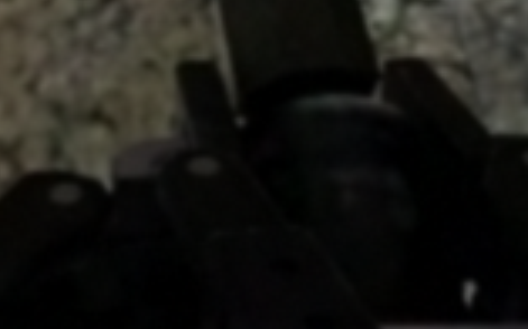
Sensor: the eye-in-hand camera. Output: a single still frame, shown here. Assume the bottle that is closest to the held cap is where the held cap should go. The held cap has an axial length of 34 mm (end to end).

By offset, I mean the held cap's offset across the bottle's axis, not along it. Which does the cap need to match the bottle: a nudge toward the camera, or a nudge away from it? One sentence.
It needs a nudge away from the camera.

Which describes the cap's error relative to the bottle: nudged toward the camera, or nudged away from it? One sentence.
It's nudged toward the camera.

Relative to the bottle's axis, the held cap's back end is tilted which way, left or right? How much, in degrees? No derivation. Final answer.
left, 1 degree

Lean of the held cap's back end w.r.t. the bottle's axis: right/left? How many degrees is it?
left, 1 degree

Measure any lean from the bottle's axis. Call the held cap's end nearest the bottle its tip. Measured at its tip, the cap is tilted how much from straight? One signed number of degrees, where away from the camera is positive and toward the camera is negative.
+13°

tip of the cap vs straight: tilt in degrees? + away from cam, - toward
+13°

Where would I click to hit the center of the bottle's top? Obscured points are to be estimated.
(305, 97)

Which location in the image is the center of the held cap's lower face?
(318, 152)

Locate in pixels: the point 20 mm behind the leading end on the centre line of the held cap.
(343, 266)

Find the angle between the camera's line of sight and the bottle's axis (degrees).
67 degrees

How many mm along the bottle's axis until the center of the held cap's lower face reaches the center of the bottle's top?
11.0 mm

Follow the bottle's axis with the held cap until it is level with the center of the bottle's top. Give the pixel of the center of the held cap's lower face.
(303, 91)

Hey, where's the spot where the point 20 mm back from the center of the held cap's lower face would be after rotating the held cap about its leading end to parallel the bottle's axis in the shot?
(349, 275)
